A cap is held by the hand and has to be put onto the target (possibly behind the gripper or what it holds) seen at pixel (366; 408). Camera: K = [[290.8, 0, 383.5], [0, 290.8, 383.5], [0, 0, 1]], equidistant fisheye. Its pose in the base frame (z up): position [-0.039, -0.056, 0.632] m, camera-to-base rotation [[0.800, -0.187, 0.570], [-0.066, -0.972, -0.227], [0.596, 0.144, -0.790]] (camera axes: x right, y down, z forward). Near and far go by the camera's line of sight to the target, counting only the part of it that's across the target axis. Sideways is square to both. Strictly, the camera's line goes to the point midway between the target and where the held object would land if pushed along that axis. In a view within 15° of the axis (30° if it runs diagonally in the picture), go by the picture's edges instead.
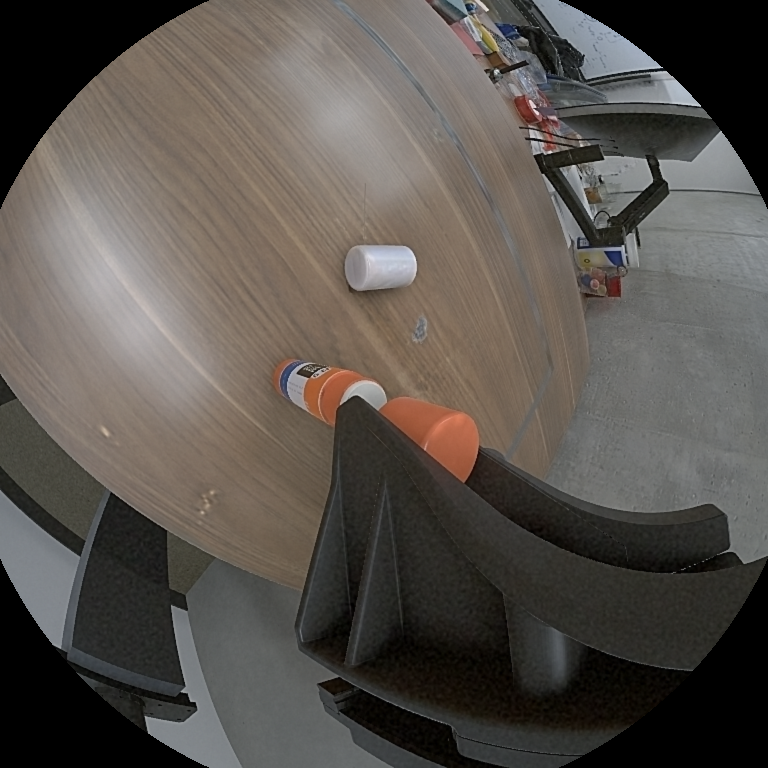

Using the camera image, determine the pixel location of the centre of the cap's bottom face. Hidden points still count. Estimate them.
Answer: (398, 436)
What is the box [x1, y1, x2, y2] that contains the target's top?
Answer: [342, 381, 388, 434]
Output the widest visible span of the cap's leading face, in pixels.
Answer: 80 px
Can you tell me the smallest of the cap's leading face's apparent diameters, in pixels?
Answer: 58 px
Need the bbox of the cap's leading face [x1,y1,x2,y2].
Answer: [365, 396, 427, 472]
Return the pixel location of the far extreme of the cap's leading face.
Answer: (423, 445)
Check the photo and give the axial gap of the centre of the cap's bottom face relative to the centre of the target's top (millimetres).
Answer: 26.1 mm
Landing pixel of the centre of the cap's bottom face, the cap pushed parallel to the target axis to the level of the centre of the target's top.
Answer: (358, 417)
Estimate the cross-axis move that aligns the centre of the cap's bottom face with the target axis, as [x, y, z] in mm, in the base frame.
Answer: [4.4, 3.2, 0.0]
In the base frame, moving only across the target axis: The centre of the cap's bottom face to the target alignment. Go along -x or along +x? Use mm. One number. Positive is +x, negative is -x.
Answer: 4.4
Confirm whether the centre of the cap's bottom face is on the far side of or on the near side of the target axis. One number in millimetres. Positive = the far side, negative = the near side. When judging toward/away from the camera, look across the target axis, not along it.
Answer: -1.9
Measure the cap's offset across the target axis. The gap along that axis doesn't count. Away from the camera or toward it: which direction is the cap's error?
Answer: Toward the camera.
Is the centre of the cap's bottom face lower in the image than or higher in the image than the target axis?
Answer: lower
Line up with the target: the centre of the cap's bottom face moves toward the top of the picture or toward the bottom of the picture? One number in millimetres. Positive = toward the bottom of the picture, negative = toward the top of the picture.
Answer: -5.0
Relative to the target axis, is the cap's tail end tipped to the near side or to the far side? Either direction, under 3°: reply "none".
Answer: none
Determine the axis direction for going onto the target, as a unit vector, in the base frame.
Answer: [0.00, 0.00, -1.00]
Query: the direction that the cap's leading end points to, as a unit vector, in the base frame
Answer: [0.00, 0.00, -1.00]
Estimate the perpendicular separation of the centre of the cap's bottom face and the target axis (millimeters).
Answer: 5.4 mm
